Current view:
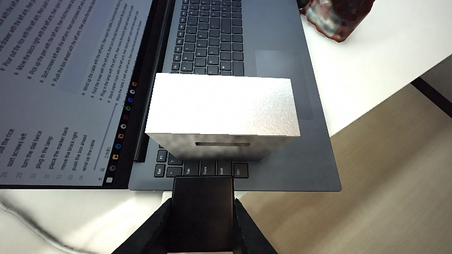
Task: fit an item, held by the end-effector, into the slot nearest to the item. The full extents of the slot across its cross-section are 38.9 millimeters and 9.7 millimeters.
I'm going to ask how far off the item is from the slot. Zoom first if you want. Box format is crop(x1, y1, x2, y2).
crop(120, 84, 290, 254)
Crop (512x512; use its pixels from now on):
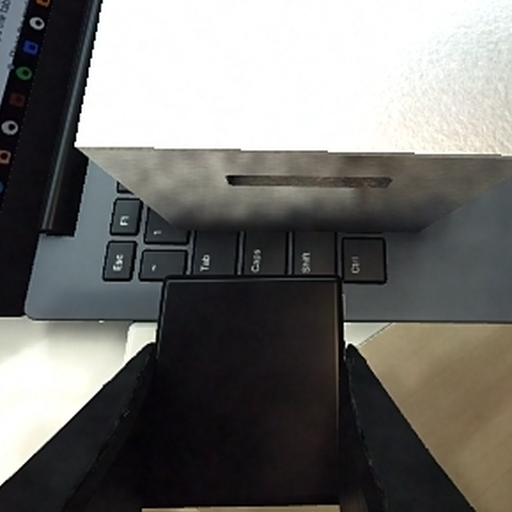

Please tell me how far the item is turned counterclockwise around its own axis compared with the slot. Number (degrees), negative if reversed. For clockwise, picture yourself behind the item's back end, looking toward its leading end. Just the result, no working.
2.4

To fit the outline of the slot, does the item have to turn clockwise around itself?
Yes

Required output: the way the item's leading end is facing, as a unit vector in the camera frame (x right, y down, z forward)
[-0.01, -0.91, 0.41]

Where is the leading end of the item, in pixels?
[254, 276]

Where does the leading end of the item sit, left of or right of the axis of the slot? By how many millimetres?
Left, 12 mm

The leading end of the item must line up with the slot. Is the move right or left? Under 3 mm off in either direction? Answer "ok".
Right

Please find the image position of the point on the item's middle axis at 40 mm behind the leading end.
[244, 501]

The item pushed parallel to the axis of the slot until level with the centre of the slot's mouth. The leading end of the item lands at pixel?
[259, 180]

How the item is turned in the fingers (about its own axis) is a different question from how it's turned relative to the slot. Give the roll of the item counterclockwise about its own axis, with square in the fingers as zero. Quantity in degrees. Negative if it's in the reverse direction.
1.5

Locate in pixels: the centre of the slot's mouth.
[309, 181]

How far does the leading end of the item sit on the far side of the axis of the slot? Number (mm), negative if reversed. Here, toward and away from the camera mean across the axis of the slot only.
0

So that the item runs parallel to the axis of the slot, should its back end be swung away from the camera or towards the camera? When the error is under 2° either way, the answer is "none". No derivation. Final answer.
Away
